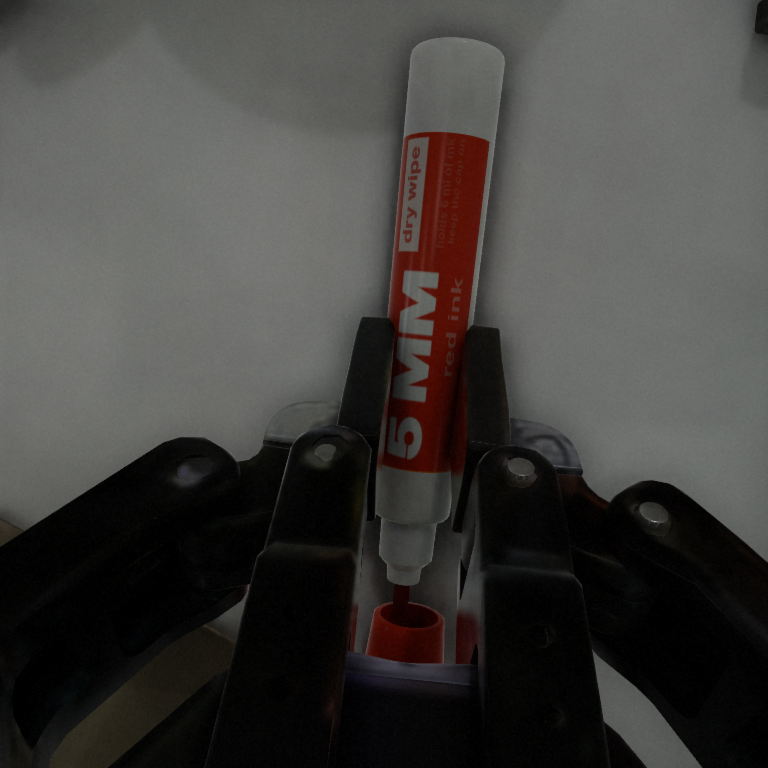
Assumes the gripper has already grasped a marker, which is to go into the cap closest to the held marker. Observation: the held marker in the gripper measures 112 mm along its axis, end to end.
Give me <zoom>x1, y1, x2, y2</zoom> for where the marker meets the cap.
<zoom>280, 490, 490, 700</zoom>
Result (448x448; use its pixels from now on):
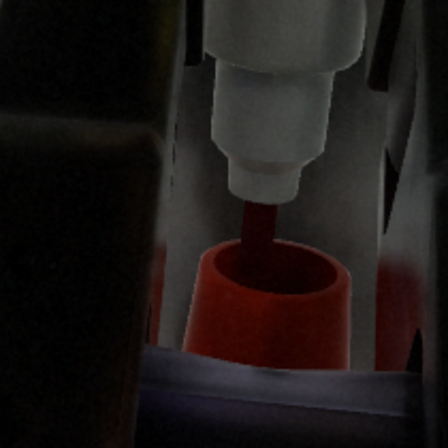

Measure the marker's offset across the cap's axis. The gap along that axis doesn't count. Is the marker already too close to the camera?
No

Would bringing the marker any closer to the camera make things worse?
No

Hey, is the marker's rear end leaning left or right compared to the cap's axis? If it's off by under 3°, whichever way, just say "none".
none

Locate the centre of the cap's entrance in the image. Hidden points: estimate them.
(275,267)

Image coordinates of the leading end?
(256,248)

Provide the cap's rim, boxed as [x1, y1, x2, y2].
[214, 242, 336, 294]

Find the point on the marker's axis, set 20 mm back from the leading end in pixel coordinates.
(276,52)

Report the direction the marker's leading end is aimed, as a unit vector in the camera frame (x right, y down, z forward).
[-0.10, 0.99, 0.11]

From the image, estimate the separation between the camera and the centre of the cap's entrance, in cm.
15.1 cm

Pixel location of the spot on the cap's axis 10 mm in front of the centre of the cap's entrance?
(286,167)

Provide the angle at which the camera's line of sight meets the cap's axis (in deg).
67°

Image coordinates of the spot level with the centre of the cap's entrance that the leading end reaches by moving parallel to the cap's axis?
(255,258)
